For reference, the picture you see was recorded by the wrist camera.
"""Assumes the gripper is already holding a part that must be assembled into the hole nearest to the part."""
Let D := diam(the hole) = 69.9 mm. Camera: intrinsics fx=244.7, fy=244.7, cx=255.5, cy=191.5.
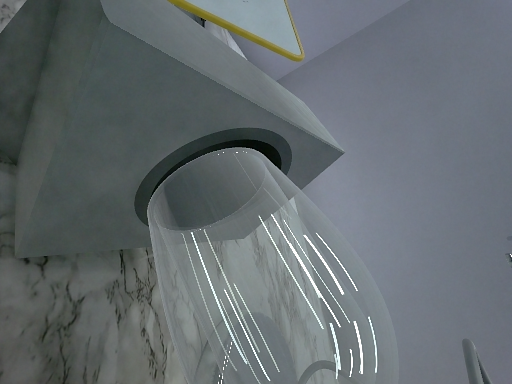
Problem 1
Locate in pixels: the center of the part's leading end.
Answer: x=214, y=195
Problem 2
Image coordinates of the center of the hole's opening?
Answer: x=221, y=190
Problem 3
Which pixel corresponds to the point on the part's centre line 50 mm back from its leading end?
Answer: x=269, y=297
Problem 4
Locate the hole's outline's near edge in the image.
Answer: x=204, y=148
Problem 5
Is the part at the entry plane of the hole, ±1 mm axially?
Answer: No
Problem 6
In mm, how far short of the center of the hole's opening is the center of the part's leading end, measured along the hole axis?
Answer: 7.6 mm
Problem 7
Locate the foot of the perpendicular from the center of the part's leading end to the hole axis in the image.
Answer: x=227, y=202
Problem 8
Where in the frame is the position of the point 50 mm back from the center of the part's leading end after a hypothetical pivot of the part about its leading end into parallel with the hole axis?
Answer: x=261, y=302
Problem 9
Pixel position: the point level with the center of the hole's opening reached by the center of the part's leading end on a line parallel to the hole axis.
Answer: x=208, y=182
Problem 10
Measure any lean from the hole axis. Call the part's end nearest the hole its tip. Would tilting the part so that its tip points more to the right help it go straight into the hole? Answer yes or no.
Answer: yes
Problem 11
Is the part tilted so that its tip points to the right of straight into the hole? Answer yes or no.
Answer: no
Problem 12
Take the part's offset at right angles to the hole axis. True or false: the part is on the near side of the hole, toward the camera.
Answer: True
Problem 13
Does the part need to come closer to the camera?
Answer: No.
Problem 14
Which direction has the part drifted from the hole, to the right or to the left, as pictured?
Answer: It has drifted to the left.
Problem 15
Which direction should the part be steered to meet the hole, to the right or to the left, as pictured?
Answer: It should be steered to the right.
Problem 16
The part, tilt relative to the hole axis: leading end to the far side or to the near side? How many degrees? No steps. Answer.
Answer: 0.0°
